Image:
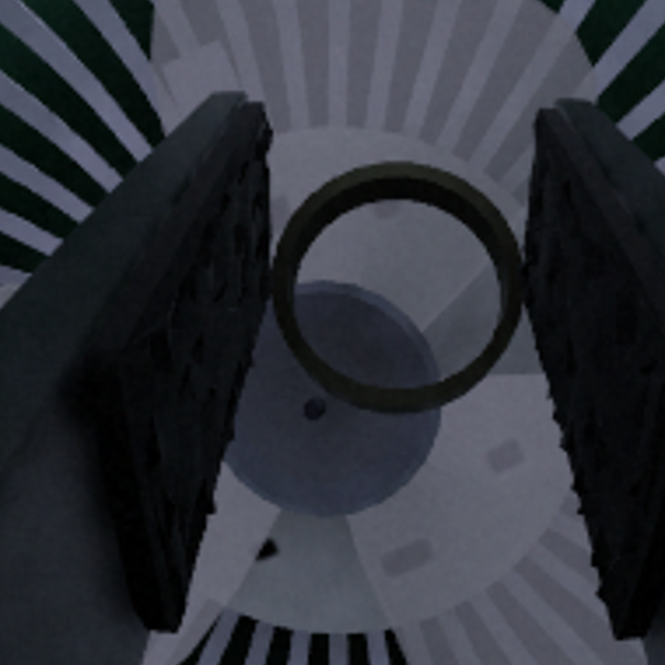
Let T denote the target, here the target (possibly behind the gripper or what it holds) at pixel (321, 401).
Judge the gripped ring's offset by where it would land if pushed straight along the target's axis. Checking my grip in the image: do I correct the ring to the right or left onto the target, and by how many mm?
Left, 9 mm
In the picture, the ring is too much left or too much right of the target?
Too much right
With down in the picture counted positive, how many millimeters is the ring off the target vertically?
-13 mm
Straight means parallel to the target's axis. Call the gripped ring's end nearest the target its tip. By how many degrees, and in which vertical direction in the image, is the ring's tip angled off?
13° down
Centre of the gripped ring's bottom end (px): (397, 296)
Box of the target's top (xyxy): [209, 284, 437, 515]
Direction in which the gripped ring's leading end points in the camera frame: [-0.02, 0.31, 0.95]
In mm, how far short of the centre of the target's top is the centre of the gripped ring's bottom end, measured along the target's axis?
Can't tell exactly when looking along the axis: probably 0 to 7 mm. A side view would settle it.
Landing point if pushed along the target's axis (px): (397, 297)
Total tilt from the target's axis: 13°
